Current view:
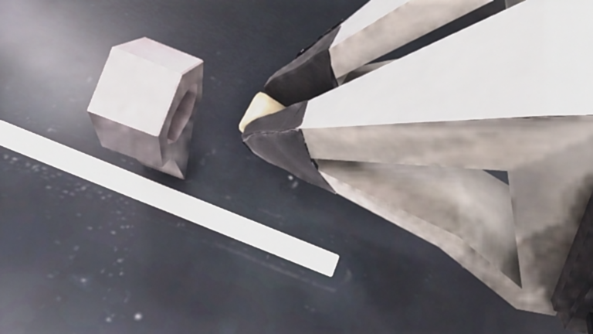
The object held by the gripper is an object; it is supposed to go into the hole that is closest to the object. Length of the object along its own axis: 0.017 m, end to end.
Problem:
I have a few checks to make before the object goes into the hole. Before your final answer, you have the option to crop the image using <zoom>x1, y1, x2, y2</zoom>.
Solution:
<zoom>130, 0, 320, 190</zoom>
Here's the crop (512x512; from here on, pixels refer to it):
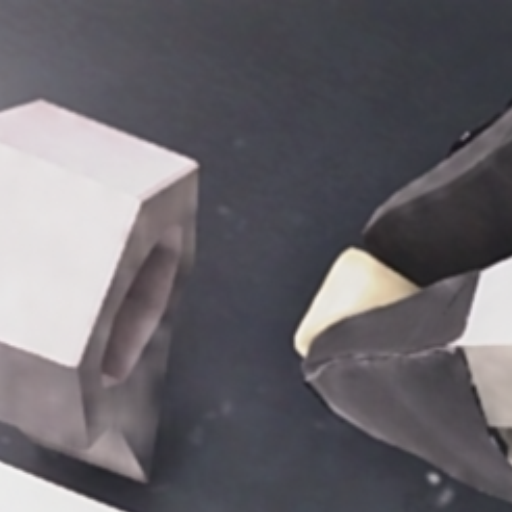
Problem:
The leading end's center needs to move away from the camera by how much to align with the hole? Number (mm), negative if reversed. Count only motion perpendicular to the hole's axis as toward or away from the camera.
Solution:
-8.8
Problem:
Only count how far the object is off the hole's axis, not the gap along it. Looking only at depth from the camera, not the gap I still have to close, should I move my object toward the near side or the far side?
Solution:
Toward the near side.
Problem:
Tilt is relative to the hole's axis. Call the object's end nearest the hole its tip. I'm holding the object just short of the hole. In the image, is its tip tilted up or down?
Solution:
Up
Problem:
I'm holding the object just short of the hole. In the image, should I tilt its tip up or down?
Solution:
Down
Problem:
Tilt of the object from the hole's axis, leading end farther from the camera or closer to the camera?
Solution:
Closer
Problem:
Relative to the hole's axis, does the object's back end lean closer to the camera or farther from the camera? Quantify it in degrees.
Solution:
8.9° farther
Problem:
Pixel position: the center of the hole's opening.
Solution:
(144, 307)
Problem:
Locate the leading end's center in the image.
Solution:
(319, 294)
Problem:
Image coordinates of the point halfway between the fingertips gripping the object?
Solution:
(349, 305)
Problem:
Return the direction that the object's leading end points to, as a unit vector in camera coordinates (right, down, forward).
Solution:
[-0.83, -0.49, -0.25]
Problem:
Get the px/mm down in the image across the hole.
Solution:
9.3
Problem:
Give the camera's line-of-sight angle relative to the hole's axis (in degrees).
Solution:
75.6
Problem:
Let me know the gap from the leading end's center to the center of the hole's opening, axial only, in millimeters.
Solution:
16.1
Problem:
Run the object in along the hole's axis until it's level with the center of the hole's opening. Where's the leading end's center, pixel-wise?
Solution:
(188, 243)
